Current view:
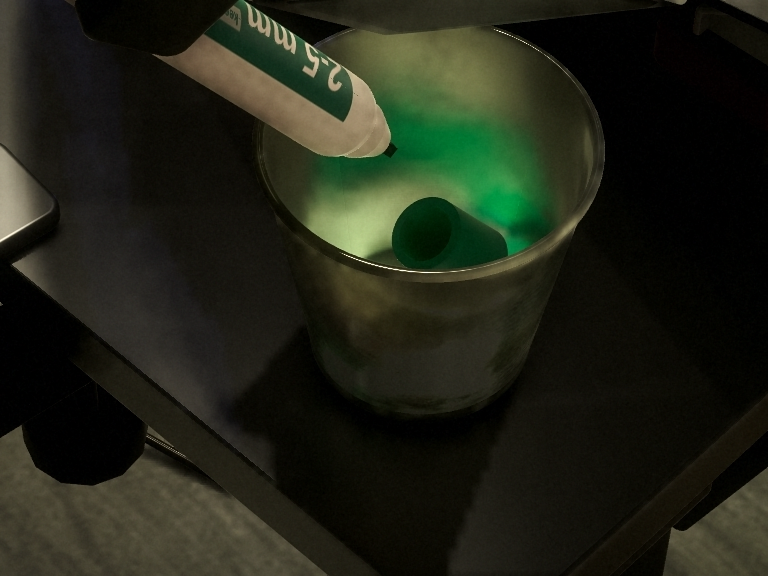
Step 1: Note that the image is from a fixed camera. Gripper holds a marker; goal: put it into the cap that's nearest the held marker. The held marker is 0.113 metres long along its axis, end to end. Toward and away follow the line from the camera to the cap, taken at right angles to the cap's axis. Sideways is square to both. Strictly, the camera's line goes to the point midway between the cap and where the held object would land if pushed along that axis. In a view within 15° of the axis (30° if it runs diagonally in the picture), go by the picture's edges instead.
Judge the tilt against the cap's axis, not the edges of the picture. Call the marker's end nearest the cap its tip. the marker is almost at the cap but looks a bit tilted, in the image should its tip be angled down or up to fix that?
its tip should be angled down.
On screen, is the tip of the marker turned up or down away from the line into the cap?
up
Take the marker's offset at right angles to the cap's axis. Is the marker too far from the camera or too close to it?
Too close to the camera, by 1 mm.
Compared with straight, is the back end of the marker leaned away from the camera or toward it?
Toward the camera
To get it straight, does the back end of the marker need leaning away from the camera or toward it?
Away from the camera
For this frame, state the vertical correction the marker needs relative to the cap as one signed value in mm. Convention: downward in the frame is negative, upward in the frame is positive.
-10 mm
